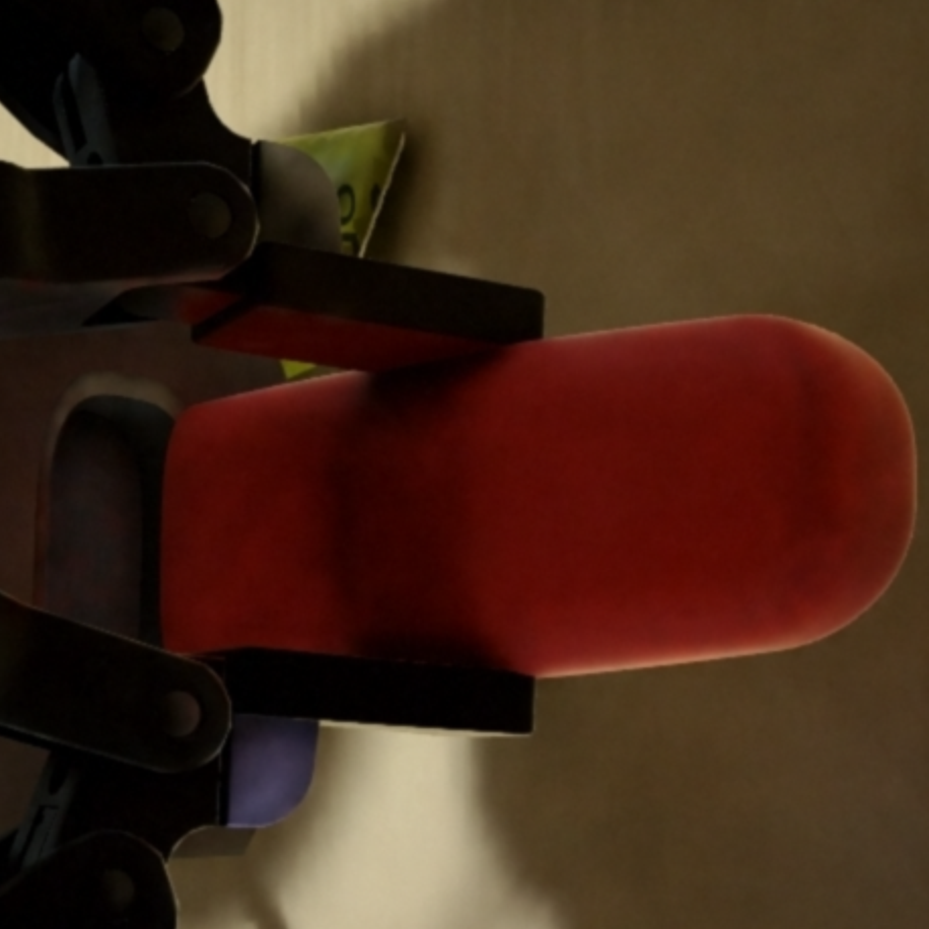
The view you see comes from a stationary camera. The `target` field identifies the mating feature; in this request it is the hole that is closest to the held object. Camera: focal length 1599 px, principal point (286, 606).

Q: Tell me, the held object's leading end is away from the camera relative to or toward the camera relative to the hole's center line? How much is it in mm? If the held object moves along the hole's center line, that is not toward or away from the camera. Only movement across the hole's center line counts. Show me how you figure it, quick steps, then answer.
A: Leading end at (213, 548), hole at (122, 564)
Gap along the axis ≈ 2.1 mm
Pushed straight in, it lands at (205, 549)
Its miss has a component of 84.3 px away from the camera
Scale that way ≈ 5.64 px/mm
Offset = 84.3 / 5.64 = 14.9 mm
Final answer: 14.9 mm away
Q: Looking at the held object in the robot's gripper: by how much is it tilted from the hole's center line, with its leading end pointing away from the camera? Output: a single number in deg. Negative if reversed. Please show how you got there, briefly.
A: Leading end at (213, 548)
50 mm back along its center line: (462, 517)
If it were straight, that would be at (466, 525)
The difference has a component of 2.5 px toward the camera
At about 5.65 px/mm, that's 2.5 / 5.65 = 0.4 mm
Its tail end leans asin(0.4 / 50) = 0° that way
Final answer: 0
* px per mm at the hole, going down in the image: 7.1
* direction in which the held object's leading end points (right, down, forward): [-0.64, 0.05, 0.77]
